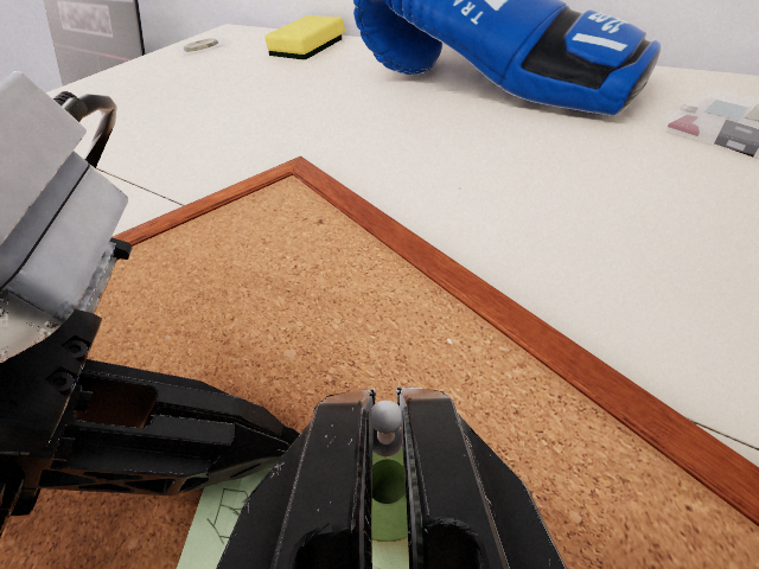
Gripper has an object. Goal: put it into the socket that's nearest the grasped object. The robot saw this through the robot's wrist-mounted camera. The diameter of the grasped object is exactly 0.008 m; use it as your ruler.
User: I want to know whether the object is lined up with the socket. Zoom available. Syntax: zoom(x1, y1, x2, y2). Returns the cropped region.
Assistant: zoom(300, 390, 460, 550)
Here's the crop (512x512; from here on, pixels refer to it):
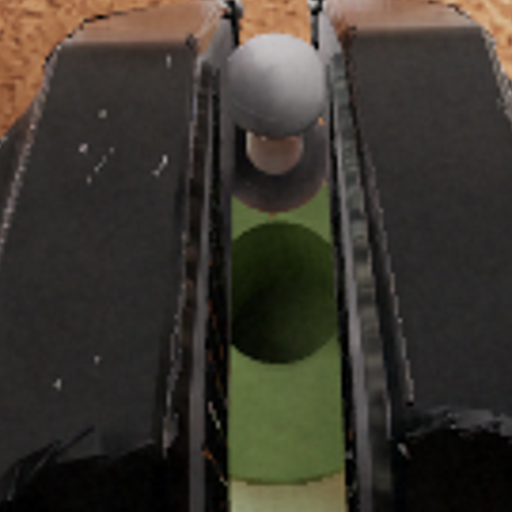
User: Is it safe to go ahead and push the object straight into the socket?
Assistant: Not yet. Swing the object's tail end 5 degrees left and 3 degrees farther from the camera, pivoting on its leading end. Then push it straight in.
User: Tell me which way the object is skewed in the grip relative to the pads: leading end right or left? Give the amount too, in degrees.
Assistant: Left, 2 degrees
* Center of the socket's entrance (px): [278, 290]
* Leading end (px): [272, 217]
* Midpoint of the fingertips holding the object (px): [275, 28]
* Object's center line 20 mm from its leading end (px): [275, 104]
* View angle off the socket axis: 19 degrees
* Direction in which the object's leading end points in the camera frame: [0.00, 0.68, 0.73]
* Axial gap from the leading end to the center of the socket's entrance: 15.9 mm
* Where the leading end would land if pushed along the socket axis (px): [287, 292]
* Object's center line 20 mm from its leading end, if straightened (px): [247, 96]
